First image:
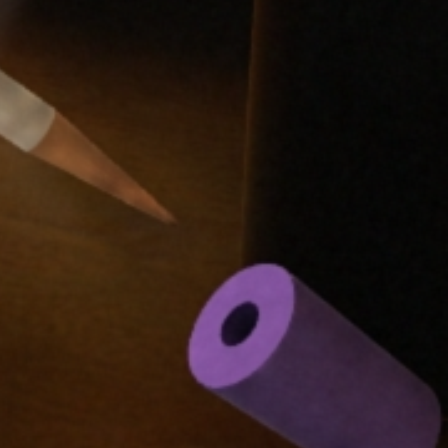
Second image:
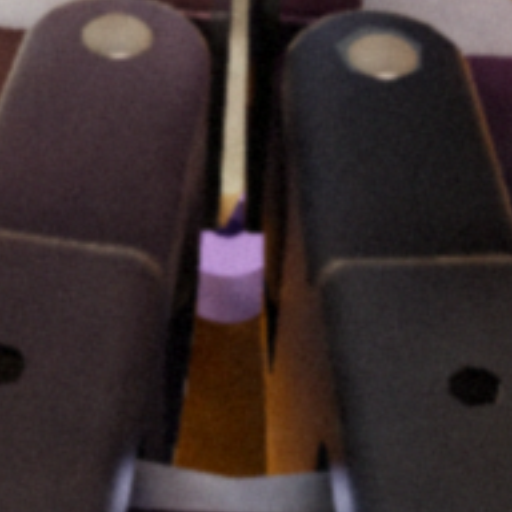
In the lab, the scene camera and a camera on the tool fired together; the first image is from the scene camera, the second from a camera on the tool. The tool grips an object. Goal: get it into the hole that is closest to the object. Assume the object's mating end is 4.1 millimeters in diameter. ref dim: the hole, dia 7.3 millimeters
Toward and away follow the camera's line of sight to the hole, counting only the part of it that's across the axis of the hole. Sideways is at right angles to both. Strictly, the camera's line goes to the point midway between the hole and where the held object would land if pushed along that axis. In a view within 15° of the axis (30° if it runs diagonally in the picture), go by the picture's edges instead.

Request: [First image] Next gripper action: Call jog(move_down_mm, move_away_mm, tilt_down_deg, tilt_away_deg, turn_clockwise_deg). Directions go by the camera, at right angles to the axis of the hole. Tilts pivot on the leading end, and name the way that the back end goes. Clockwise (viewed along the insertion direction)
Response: jog(5.8, 3.6, -3, -3, 0)
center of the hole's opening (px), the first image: x=239, y=323
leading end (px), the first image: x=177, y=224
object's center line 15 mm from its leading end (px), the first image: x=81, y=158
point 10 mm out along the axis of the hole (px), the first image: x=191, y=289
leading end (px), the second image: x=223, y=224
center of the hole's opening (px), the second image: x=227, y=216
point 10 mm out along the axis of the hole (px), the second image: x=228, y=199
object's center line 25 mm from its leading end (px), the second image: x=228, y=164
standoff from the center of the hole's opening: 19.6 mm
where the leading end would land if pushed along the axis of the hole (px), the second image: x=223, y=256
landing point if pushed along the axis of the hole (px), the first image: x=275, y=300

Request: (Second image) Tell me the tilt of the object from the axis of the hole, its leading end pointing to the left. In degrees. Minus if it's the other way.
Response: 1
